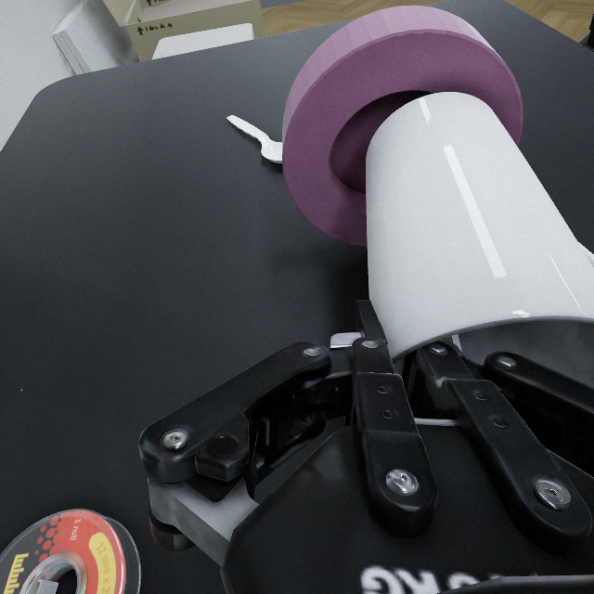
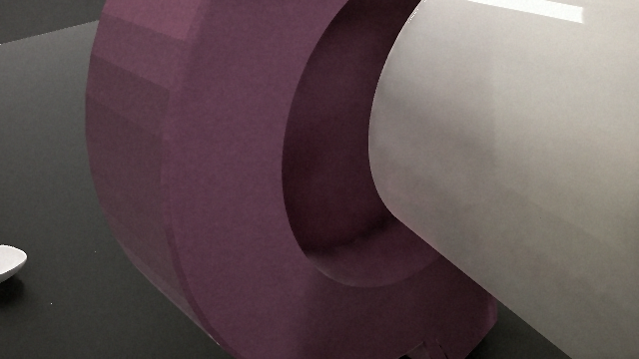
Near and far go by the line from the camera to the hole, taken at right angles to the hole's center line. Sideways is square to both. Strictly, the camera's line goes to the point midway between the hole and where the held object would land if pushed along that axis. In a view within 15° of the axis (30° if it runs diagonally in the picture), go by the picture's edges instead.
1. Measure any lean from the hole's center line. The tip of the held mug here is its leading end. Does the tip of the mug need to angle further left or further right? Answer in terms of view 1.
Further left

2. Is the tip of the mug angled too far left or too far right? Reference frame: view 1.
Too far right

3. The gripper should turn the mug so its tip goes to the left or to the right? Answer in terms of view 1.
So the tip goes to the left.

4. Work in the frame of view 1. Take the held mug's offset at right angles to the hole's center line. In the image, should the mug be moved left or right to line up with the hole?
Left

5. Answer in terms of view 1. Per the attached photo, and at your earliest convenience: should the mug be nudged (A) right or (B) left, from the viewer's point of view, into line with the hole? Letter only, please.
B

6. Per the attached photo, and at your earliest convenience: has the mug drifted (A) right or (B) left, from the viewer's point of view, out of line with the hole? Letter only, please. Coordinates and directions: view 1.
A

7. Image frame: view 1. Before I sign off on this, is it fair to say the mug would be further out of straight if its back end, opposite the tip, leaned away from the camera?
Yes
